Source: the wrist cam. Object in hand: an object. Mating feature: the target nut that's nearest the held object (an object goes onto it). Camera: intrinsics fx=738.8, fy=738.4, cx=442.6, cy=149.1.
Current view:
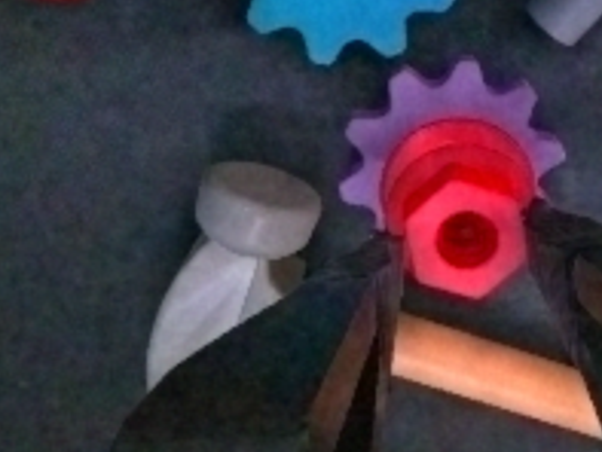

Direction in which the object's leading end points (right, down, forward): [-0.04, -0.29, 0.96]
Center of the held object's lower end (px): (462, 217)
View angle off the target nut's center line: 21°
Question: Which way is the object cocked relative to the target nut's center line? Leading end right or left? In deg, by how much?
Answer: 0°
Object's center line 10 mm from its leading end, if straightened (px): (465, 235)
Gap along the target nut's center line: 0.1 mm
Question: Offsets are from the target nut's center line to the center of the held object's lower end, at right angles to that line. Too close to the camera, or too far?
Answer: Too far.
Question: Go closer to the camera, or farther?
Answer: Closer.
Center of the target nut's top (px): (458, 195)
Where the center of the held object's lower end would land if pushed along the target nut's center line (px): (462, 217)
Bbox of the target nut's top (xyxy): [380, 118, 537, 267]
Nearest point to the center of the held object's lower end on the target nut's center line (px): (458, 195)
